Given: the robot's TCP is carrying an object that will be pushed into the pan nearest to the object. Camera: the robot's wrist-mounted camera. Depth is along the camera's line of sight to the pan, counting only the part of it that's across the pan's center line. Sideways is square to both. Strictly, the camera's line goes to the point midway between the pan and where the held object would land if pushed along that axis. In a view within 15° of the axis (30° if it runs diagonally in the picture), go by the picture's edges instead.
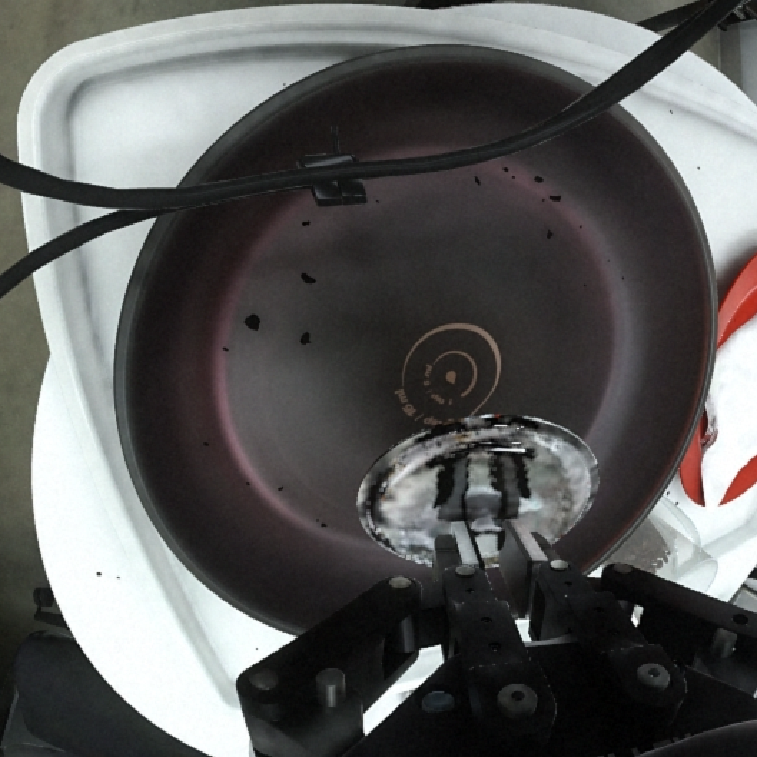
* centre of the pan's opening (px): (492, 423)
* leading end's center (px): (480, 505)
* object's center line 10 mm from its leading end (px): (483, 526)
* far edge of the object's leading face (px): (528, 552)
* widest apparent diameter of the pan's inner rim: 618 px
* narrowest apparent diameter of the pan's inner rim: 548 px
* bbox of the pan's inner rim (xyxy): [128, 58, 713, 644]
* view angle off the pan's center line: 38.0°
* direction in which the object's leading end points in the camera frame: [0.01, -0.66, 0.75]
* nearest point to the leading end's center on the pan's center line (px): (523, 455)
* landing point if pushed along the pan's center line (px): (454, 469)

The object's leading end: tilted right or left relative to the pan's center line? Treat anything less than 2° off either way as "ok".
right

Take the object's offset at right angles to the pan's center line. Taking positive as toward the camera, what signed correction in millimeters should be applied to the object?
+5.8 mm

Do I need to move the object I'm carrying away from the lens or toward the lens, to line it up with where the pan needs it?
I need to move it toward the lens.

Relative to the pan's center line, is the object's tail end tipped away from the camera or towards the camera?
away
